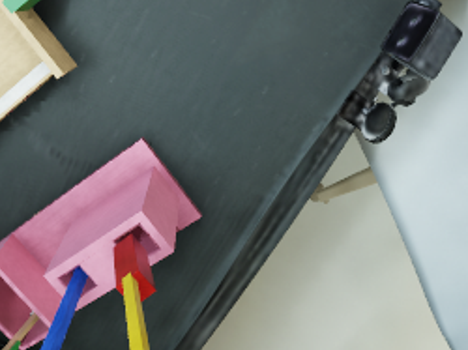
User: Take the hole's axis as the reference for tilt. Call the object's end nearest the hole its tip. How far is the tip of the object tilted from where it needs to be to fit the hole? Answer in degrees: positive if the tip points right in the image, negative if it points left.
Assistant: -8°
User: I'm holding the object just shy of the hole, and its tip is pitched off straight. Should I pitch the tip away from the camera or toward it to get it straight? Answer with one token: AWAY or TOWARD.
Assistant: TOWARD
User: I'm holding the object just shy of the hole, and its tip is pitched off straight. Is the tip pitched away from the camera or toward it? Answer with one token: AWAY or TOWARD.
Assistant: AWAY
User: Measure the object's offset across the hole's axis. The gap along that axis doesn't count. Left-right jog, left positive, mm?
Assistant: -3 mm
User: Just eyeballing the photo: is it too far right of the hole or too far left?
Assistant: It's too far left.
